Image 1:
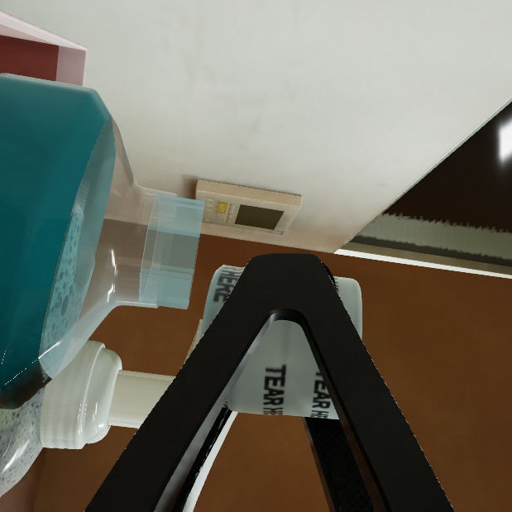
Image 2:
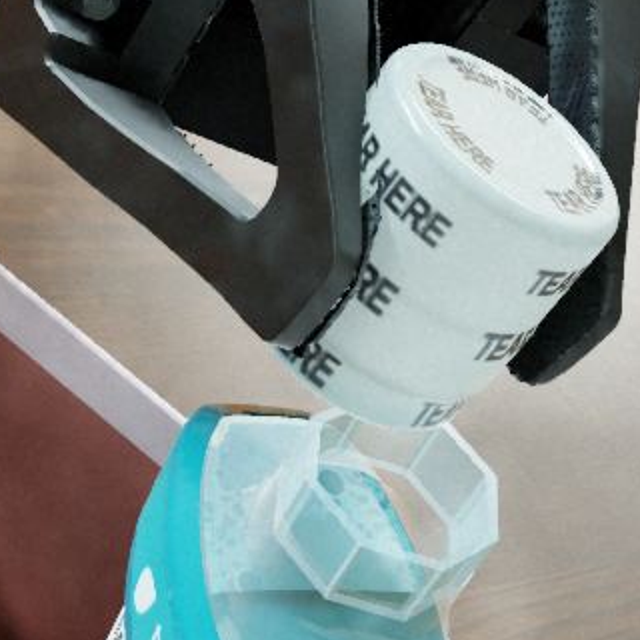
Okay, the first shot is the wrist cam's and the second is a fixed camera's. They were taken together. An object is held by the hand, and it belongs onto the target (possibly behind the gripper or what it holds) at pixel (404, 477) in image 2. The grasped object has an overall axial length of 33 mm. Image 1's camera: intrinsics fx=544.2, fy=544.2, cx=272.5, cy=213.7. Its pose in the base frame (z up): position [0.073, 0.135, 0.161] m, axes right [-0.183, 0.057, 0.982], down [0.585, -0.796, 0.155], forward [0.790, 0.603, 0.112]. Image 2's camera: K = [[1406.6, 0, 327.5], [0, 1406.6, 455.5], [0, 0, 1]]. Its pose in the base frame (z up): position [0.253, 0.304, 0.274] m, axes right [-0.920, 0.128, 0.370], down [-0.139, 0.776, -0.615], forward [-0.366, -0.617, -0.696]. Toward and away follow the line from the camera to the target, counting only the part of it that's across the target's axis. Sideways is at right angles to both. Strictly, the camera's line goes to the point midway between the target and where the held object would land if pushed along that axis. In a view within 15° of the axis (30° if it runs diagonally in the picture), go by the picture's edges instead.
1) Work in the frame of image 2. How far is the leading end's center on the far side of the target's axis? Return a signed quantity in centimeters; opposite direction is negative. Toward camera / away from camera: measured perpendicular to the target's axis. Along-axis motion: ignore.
1.0
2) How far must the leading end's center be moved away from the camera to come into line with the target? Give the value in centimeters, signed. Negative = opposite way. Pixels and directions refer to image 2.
-1.0
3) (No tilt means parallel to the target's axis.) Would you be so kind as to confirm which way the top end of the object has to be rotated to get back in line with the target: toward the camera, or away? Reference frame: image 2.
Toward
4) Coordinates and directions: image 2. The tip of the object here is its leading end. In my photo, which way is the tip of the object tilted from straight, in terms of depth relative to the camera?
Toward the camera
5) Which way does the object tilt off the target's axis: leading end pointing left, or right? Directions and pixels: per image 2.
left
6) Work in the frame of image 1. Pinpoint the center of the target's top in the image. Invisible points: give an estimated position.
(196, 254)
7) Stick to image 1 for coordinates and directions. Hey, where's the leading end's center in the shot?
(211, 333)
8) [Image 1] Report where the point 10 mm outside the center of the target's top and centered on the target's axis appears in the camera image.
(238, 261)
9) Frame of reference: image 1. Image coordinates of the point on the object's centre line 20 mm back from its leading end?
(298, 342)
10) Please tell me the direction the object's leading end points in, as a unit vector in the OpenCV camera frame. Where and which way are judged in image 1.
[-0.99, -0.09, 0.06]
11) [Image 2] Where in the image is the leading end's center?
(351, 335)
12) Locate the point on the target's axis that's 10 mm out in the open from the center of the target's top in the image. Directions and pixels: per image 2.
(439, 424)
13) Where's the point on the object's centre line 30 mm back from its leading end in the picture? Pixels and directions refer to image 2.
(498, 151)
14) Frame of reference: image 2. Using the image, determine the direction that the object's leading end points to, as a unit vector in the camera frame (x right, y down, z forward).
[-0.52, 0.62, 0.59]
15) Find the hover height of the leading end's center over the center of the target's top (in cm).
0.6 cm
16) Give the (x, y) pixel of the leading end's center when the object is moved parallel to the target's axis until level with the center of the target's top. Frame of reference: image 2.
(332, 369)
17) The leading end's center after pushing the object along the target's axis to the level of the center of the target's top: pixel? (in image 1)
(184, 329)
